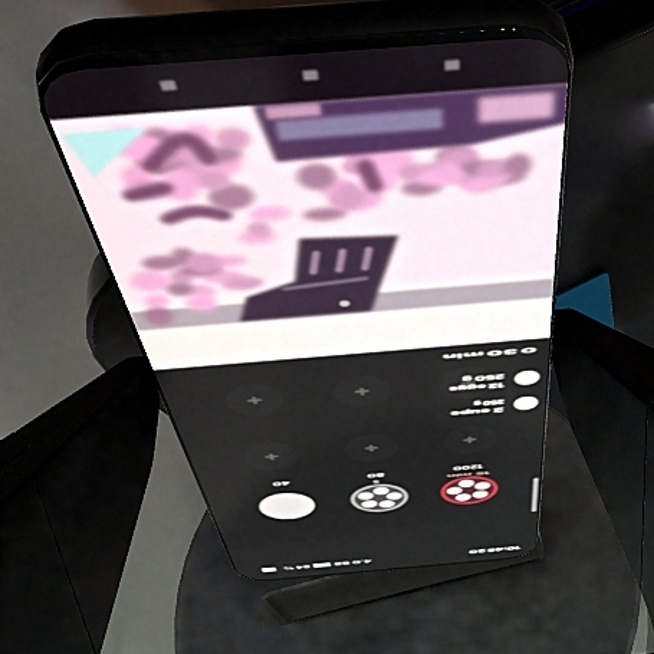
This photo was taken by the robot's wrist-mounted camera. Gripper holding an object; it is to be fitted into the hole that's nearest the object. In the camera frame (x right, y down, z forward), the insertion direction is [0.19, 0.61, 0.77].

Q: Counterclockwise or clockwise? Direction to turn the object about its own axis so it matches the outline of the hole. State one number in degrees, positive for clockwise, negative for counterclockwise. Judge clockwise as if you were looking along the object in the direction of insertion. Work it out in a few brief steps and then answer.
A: Across its leading end, its midline runs from (255, 568) to (518, 545)
Matched to the hole, that would run from (255, 579) to (516, 534)
So it's rolled about 5° clockwise
Answer: -5

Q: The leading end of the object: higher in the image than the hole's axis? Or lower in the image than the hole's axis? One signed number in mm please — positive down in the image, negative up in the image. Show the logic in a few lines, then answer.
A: Leading end at (387, 556), hole at (400, 576)
Gap along the axis ≈ 13.4 mm
Pushed straight in, it lands at (400, 576)
Its miss has a component of 0.4 px down in the image
Scale that way ≈ 3.89 px/mm
Offset = 0.4 / 3.89 = 0.1 mm
Answer: 0.1

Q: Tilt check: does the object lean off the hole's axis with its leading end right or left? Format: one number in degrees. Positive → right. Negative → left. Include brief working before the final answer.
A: Leading end at (387, 556)
50 mm back along its center line: (371, 454)
If it were straight, that would be at (329, 466)
The difference has a component of 40.2 px right
At about 4.65 px/mm, that's 40.2 / 4.65 = 8.6 mm
Its back end leans asin(8.6 / 50) = 10° that way, so its leading end points left
Answer: -10

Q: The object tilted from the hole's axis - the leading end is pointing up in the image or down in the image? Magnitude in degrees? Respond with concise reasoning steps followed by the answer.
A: Leading end at (387, 556)
50 mm back along its center line: (371, 454)
If it were straight, that would be at (329, 466)
The difference has a component of 11.0 px up in the image
At about 4.4 px/mm, that's 11.0 / 4.4 = 2.5 mm
Its back end leans asin(2.5 / 50) = 3° that way, so its leading end points down in the image
Answer: down, 3°

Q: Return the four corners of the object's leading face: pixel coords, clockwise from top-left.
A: (256, 552), (516, 529), (520, 561), (254, 584)

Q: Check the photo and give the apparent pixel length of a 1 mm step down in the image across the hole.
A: 3.9

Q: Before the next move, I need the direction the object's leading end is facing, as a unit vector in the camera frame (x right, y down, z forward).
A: [0.02, 0.66, 0.75]
